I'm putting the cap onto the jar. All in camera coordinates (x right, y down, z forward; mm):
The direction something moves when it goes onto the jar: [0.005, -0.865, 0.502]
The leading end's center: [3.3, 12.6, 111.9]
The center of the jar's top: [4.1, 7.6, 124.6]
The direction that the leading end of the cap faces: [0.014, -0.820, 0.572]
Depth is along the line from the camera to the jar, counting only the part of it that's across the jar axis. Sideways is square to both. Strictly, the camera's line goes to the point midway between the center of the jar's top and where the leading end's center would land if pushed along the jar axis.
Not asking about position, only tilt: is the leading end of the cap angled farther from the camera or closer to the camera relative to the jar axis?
farther

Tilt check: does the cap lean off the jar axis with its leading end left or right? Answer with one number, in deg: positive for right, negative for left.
+0.4

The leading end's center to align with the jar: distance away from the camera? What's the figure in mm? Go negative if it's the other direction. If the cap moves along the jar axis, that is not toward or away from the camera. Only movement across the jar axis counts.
+9

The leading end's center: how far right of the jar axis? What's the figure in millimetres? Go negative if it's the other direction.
0
